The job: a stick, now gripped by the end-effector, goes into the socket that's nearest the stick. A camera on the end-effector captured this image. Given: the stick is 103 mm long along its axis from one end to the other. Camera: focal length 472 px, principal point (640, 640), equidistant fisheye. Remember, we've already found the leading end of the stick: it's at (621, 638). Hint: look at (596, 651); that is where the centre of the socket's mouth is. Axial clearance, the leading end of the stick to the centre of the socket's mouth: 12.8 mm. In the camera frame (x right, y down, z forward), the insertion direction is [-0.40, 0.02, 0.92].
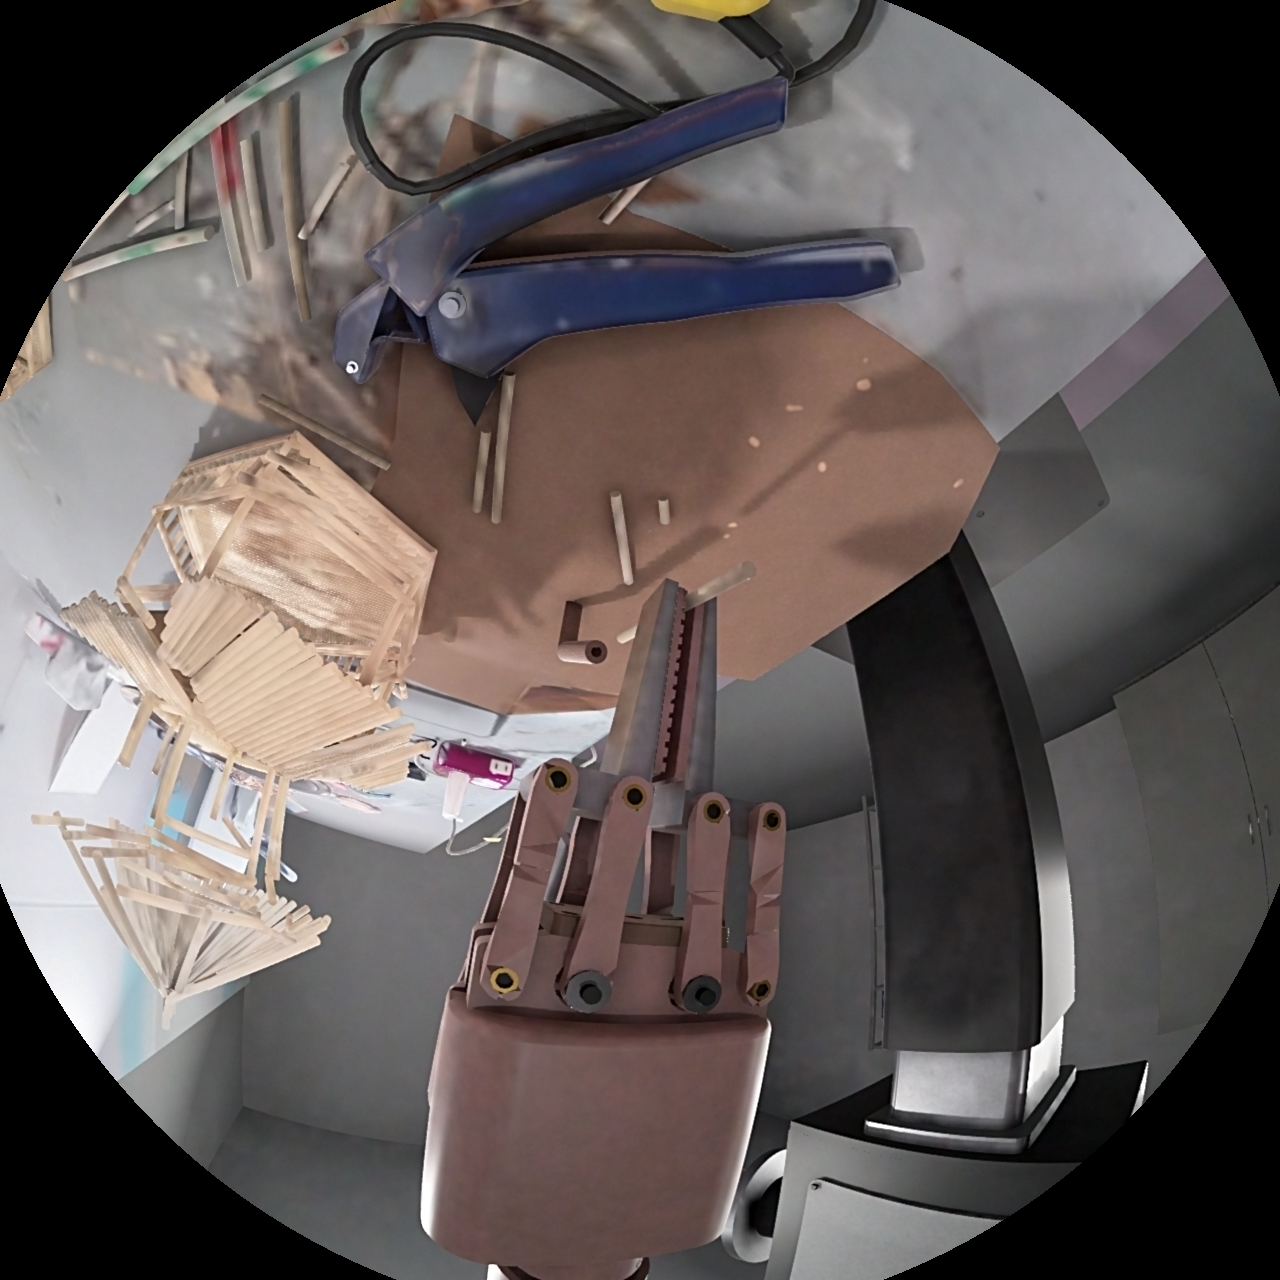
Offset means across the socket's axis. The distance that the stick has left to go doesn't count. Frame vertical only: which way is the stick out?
Toward the top
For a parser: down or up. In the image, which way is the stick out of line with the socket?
up
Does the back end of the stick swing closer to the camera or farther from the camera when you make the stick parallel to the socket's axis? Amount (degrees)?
farther, 4.0°
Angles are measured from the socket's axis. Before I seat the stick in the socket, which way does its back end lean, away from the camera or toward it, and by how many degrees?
Toward the camera, by 4.0 degrees.
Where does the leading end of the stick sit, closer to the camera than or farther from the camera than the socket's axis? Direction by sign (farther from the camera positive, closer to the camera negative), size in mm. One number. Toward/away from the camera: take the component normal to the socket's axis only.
7.6
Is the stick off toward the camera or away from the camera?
away from the camera
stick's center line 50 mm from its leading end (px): (665, 614)
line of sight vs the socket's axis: 18.3°
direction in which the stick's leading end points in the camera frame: [-0.33, 0.16, 0.93]
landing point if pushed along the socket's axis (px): (611, 638)
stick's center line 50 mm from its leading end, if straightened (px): (675, 635)
